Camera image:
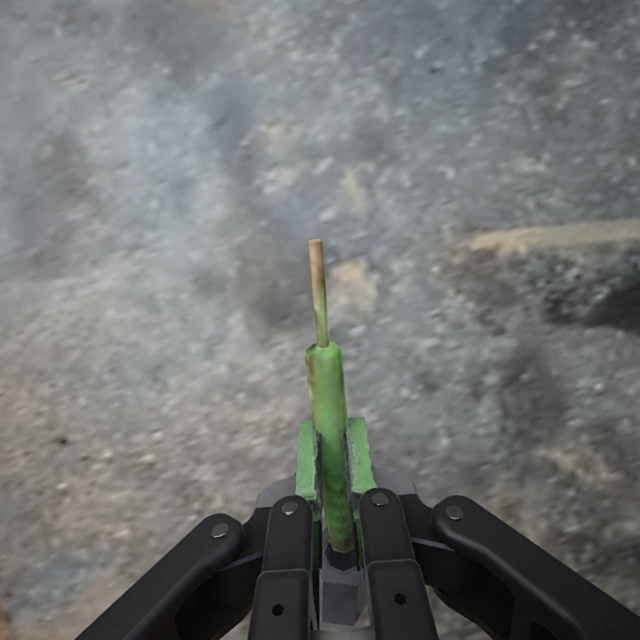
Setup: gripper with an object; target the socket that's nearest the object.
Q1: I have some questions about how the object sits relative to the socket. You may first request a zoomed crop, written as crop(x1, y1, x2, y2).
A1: crop(260, 440, 410, 590)
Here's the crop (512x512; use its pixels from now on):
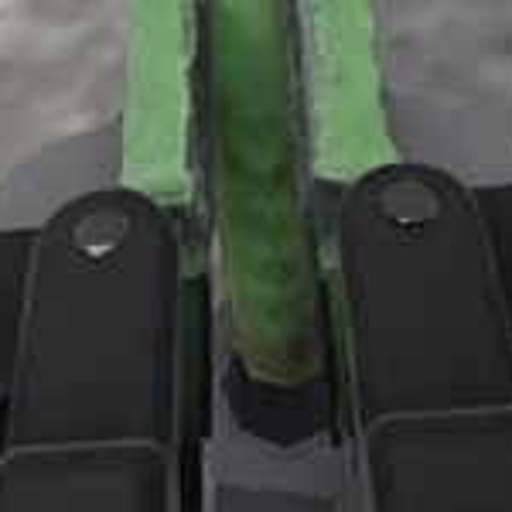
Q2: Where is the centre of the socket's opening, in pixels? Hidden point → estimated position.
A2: [281, 384]
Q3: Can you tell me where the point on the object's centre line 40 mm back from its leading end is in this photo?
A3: [258, 95]
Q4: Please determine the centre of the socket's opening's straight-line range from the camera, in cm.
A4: 19.7 cm
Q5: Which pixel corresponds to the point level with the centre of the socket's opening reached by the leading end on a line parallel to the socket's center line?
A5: [283, 358]
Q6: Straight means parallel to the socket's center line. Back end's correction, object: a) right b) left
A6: a
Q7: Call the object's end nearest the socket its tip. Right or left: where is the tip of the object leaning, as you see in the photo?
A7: right
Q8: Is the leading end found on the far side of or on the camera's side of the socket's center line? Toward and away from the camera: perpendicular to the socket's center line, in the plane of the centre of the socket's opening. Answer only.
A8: far side
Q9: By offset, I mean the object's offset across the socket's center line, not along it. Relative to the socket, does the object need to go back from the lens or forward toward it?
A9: Forward toward the lens, 3.2 mm.
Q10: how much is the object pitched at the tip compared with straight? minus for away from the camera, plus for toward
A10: +10°
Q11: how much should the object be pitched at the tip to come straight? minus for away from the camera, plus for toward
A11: -10°
